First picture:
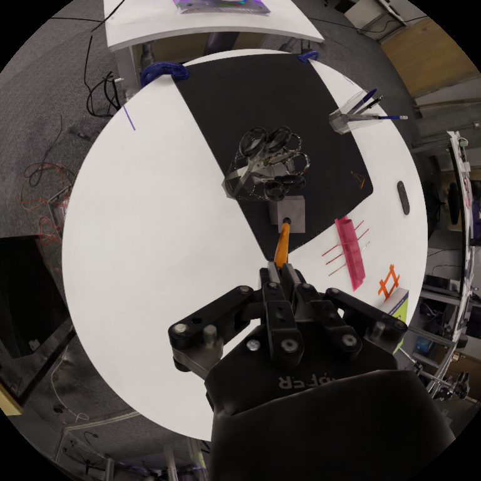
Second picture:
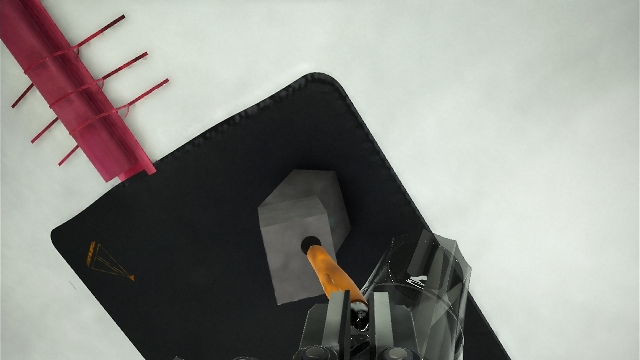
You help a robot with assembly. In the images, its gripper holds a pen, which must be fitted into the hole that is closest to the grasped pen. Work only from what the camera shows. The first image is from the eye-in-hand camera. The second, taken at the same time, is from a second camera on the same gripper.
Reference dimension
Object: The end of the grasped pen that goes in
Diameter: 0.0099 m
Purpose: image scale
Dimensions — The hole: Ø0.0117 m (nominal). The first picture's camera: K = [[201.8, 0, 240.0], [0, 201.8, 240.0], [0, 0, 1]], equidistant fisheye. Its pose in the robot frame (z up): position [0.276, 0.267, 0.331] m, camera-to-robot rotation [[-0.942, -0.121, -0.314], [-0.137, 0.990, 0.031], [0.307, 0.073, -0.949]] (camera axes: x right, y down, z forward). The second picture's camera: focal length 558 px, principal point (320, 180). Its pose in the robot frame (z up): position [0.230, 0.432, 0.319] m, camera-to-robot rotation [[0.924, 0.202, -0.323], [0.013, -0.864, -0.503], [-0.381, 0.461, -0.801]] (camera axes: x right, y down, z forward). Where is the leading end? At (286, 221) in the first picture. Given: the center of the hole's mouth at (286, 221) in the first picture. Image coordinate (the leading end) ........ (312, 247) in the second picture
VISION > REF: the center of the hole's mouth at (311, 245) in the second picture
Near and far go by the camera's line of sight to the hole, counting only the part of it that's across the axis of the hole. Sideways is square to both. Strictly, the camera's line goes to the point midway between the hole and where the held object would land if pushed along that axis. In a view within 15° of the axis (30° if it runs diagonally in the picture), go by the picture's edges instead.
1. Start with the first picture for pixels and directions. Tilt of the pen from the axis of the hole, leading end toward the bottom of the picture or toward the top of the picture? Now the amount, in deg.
up, 7 degrees
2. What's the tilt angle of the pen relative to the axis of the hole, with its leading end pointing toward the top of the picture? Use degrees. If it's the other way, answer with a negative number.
7
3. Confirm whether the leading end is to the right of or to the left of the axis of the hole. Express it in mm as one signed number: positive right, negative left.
-0.2
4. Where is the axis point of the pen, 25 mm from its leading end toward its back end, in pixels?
(285, 228)
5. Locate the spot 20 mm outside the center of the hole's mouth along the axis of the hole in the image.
(286, 225)
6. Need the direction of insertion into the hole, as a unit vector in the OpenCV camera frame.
[0.25, -0.33, 0.91]
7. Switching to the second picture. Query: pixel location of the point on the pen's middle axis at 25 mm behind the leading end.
(318, 256)
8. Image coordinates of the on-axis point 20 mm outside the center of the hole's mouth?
(315, 257)
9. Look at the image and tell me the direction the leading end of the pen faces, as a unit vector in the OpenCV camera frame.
[-0.14, -0.07, 0.99]
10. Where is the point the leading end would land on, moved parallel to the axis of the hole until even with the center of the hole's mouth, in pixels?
(311, 246)
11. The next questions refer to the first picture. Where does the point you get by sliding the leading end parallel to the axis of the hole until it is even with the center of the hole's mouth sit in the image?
(286, 221)
